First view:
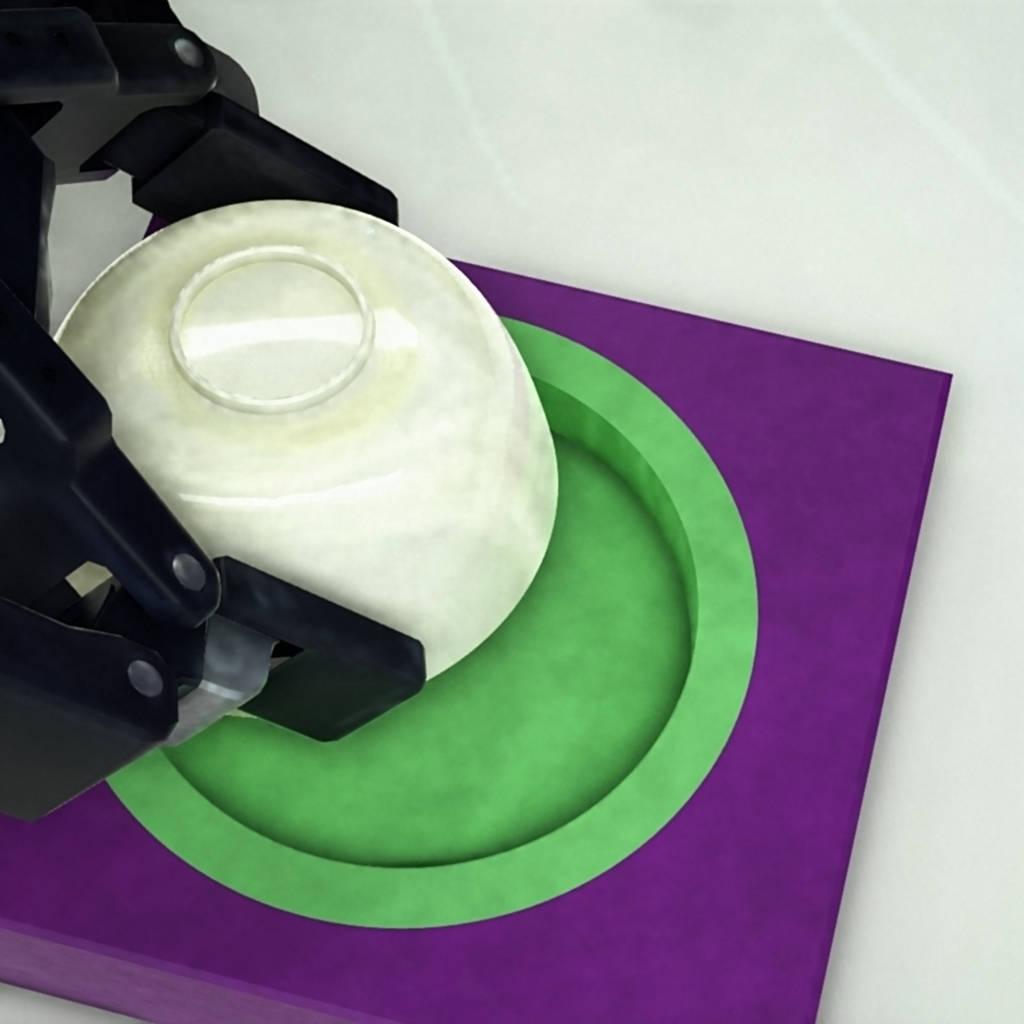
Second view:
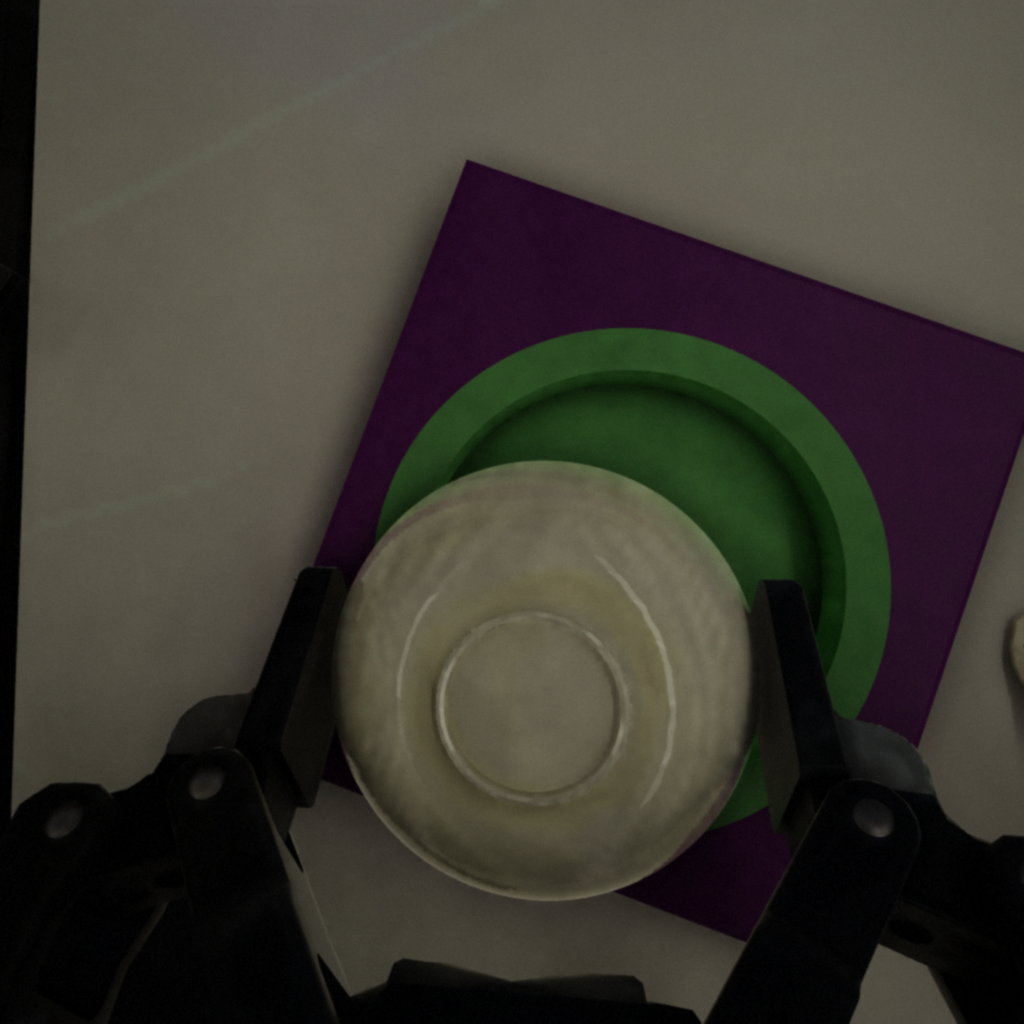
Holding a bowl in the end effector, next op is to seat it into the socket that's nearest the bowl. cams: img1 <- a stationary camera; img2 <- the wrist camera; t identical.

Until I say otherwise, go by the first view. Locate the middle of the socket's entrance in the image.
(408, 595)

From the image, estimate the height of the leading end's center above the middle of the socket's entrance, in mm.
6 mm

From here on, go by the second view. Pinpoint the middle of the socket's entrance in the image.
(629, 580)

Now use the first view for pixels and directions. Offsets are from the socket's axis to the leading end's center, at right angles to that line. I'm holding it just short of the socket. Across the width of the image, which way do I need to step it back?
To the right.

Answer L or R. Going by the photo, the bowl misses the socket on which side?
L

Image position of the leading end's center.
(286, 482)

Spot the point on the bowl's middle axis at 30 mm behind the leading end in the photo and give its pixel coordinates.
(277, 357)

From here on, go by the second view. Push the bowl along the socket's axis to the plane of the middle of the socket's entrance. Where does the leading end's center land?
(543, 663)

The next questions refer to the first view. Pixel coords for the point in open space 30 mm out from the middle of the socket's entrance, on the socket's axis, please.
(406, 489)

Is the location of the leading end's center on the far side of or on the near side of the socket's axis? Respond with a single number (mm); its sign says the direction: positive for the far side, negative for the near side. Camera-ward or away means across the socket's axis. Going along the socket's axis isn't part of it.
17

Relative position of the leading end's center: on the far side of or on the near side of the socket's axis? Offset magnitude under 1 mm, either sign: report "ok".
Far side

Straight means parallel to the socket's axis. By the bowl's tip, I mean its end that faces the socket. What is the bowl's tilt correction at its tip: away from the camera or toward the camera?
The tip needs 4° away from the camera.

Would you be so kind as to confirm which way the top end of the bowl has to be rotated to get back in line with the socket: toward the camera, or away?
Toward

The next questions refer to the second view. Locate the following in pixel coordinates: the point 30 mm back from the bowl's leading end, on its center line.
(534, 695)

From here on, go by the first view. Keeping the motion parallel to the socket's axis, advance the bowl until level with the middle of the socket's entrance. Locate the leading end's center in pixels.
(288, 502)

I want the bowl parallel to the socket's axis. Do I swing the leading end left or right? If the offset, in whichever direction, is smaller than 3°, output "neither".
neither

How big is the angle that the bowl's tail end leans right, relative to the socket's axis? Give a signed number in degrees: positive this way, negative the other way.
0

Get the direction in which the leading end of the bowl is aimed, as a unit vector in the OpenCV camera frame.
[-0.03, 0.57, 0.82]

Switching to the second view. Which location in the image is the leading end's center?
(543, 668)

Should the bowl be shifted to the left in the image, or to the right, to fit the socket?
It should be shifted to the right.

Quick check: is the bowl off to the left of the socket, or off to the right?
It's off to the left.
